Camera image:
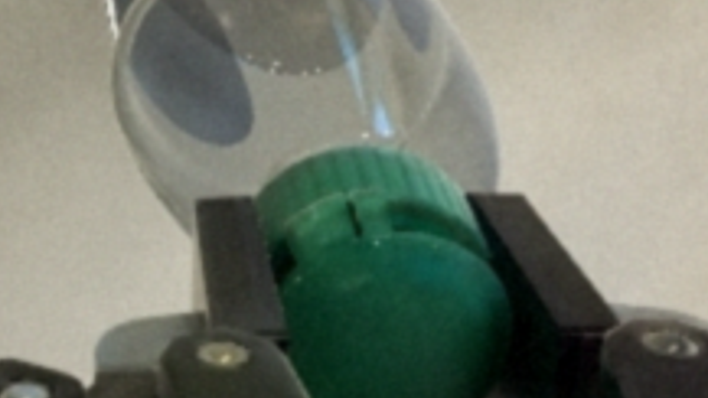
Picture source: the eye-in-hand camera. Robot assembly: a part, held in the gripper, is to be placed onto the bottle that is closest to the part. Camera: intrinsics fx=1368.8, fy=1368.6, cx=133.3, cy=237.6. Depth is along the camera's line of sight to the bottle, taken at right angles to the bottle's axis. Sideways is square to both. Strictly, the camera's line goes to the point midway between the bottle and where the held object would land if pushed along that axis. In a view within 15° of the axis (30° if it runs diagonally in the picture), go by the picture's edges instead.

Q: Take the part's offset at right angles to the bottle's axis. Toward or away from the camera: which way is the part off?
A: Toward the camera

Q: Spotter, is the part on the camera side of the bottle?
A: Yes
